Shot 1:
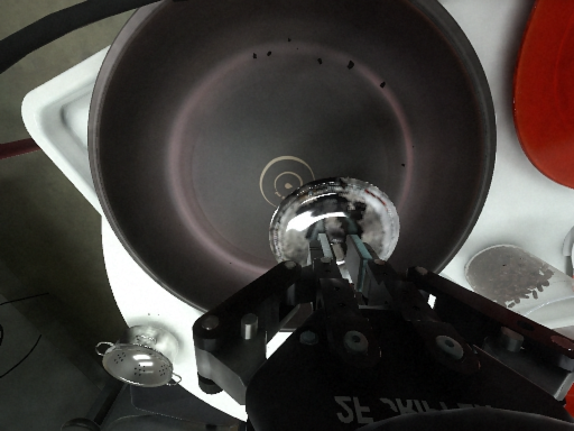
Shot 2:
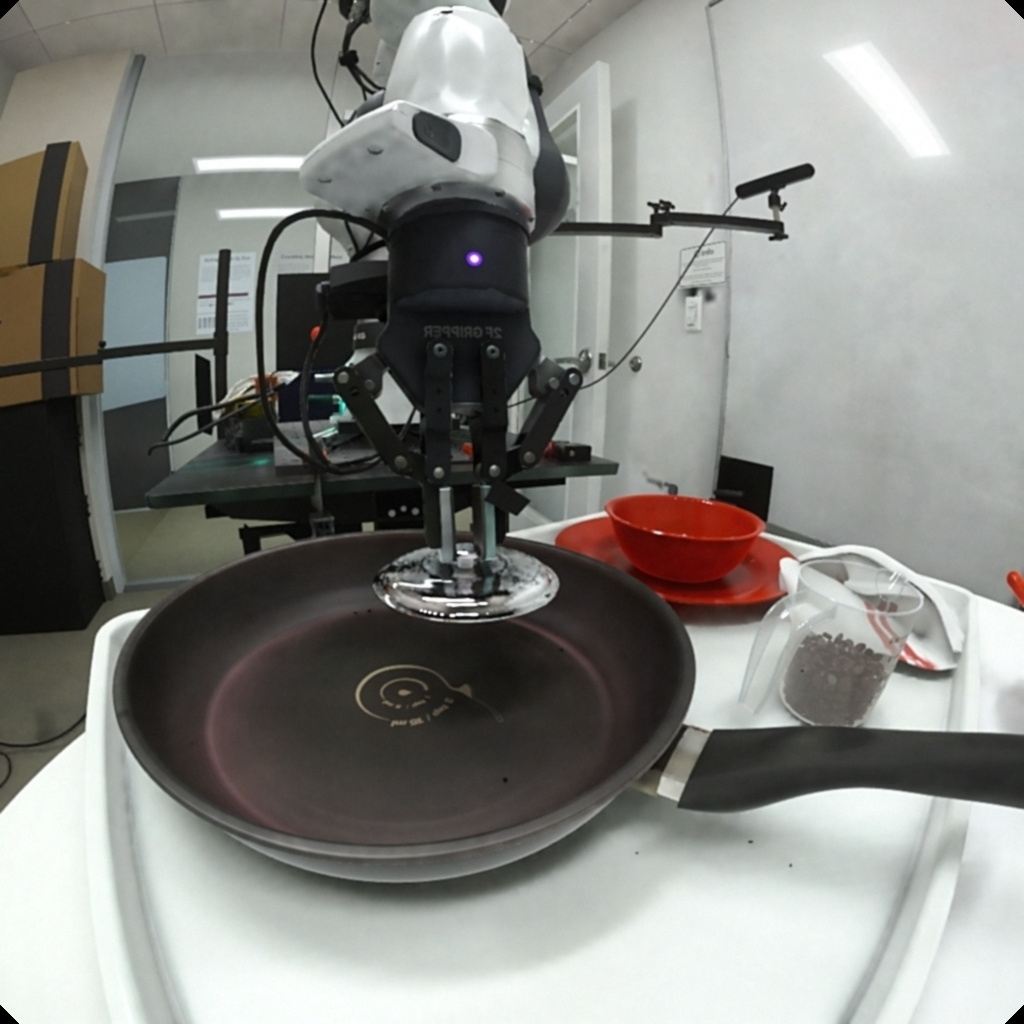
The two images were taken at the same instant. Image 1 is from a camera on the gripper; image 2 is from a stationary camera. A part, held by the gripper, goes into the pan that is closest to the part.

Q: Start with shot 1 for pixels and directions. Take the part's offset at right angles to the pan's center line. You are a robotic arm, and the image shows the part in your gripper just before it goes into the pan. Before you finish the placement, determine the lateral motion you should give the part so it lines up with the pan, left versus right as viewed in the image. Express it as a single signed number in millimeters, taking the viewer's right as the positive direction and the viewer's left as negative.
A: -33.7 mm
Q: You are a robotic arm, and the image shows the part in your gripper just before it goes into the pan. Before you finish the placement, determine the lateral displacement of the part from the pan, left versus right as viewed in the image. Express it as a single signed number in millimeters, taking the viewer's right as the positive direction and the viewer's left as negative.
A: +33.7 mm
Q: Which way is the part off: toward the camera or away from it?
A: Away from the camera, 13.7 mm.
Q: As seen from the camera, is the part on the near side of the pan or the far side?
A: far
